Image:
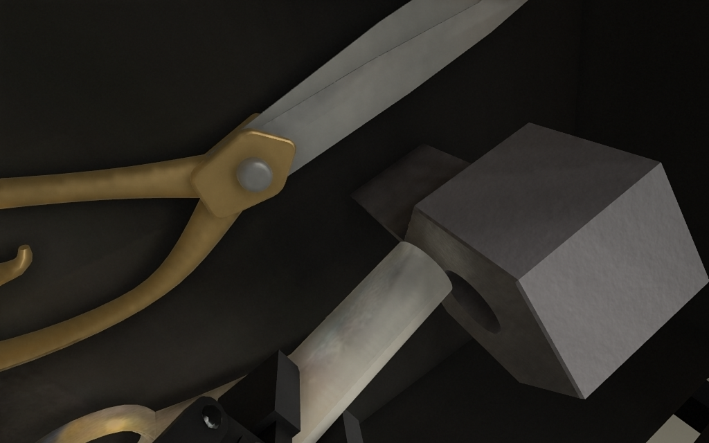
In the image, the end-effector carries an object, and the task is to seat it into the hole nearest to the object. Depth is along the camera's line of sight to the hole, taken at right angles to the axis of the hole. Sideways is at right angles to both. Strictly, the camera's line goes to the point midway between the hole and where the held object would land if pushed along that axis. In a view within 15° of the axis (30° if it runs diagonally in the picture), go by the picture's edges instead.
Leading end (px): (425,265)
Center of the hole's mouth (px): (470,301)
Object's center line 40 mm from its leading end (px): (316,382)
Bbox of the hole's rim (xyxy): [443, 270, 500, 334]
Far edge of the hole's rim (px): (460,305)
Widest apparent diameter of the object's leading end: 70 px
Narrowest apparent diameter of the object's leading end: 18 px
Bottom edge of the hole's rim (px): (498,334)
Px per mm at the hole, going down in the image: 3.9
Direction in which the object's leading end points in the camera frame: [0.70, -0.68, 0.21]
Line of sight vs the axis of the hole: 74°
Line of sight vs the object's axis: 75°
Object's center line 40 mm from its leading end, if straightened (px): (300,361)
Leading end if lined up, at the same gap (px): (456,312)
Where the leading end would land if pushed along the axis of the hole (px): (439,254)

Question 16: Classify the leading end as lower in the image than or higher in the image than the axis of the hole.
Higher

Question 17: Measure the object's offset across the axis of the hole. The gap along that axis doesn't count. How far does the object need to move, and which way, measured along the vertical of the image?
14.5 mm toward the bottom

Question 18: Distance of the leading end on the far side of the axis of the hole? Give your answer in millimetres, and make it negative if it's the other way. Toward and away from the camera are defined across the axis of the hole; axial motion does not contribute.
-6.9

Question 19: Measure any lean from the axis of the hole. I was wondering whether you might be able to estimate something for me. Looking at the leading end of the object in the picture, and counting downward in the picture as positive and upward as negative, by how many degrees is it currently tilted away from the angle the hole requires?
-9°

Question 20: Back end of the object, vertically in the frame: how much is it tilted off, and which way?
9°, down
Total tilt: 9°
